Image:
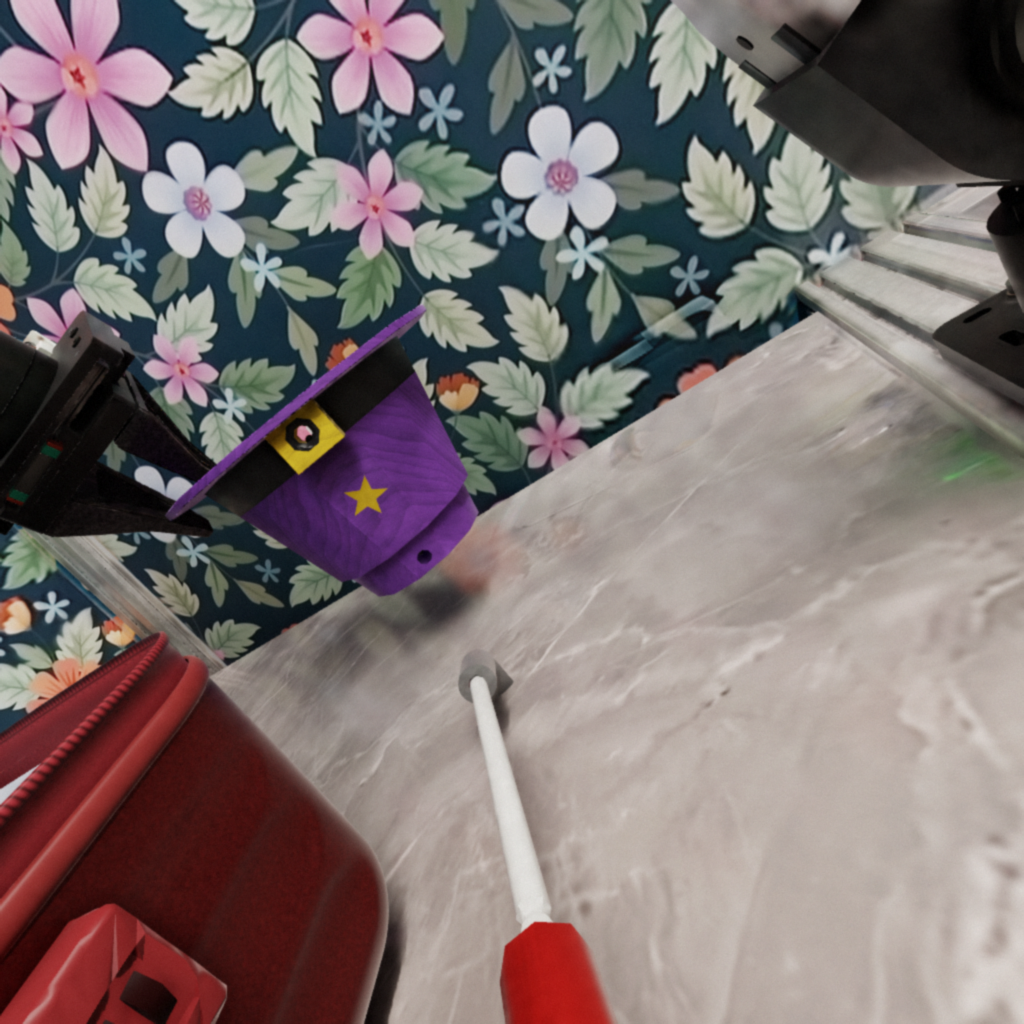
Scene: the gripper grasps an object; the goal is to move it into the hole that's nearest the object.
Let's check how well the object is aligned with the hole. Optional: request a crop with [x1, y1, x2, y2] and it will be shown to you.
[430, 640, 530, 740]
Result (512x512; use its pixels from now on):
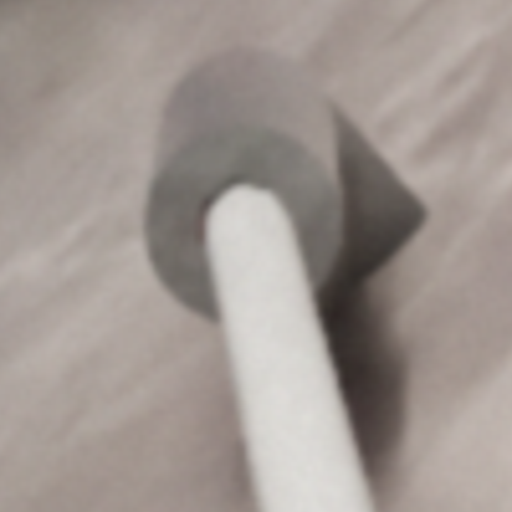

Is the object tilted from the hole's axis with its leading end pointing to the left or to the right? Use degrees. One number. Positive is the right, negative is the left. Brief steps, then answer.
Leading end at (239, 197)
50 mm back along its center line: (298, 441)
If it were straight, that would be at (230, 368)
The difference has a component of 68.2 px to the right
At about 16.52 px/mm, that's 68.2 / 16.52 = 4.1 mm
Its tail end leans asin(4.1 / 50) = 5° that way, so its leading end points to the left
So: -5

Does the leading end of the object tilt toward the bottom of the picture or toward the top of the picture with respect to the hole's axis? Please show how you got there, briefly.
Leading end at (239, 197)
50 mm back along its center line: (298, 441)
If it were straight, that would be at (230, 368)
The difference has a component of 75.5 px toward the bottom of the picture
At about 16.74 px/mm, that's 75.5 / 16.74 = 4.5 mm
Its tail end leans asin(4.5 / 50) = 5° that way, so its leading end points toward the top of the picture
So: Up

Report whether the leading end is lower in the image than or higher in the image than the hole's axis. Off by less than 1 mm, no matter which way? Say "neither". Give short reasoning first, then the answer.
Leading end at (239, 197), hole at (243, 226)
Gap along the axis ≈ 2.0 mm
Pushed straight in, it lands at (239, 191)
Its miss has a component of 34.7 px toward the top of the picture
Scale that way ≈ 13.27 px/mm
Offset = 34.7 / 13.27 = 2.6 mm
So: Higher

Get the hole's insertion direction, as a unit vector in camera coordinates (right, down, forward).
[-0.04, 0.05, 1.00]

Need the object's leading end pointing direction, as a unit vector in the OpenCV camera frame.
[-0.13, -0.04, 0.99]

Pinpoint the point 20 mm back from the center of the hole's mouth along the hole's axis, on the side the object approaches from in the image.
(240, 288)

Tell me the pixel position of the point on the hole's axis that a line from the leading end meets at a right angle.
(243, 232)
